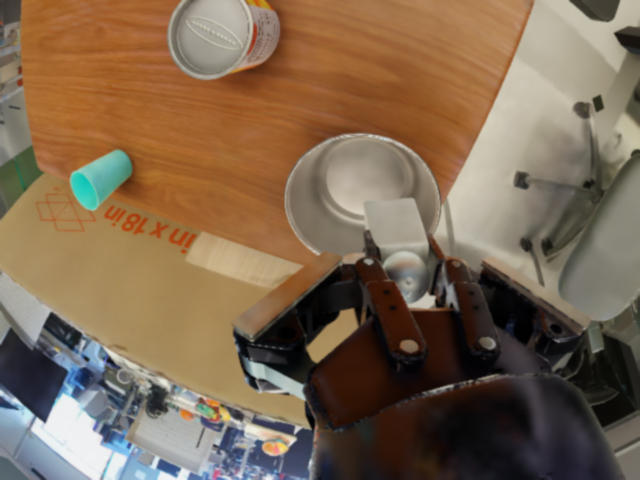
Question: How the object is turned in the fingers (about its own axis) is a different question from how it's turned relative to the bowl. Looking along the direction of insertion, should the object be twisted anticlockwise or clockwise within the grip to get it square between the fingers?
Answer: clockwise
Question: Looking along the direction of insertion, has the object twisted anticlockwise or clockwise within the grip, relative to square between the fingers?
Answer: anticlockwise
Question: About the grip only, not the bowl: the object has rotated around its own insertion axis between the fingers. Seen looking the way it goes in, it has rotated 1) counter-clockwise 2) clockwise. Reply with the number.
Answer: 1
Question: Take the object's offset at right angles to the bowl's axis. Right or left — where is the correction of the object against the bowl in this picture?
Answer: Left
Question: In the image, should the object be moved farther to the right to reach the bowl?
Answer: No
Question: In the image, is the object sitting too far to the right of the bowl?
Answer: Yes
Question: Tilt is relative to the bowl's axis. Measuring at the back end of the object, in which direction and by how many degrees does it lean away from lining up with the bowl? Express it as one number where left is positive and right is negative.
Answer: -6°
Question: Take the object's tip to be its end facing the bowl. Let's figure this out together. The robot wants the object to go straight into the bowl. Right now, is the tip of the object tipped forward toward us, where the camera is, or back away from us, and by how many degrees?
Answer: Back away from us, 9 degrees.
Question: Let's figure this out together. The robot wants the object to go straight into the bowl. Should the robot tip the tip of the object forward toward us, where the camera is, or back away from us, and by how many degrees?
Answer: Forward toward us, 9 degrees.
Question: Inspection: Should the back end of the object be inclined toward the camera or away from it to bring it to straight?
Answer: The back end should be inclined 9° away from the camera.
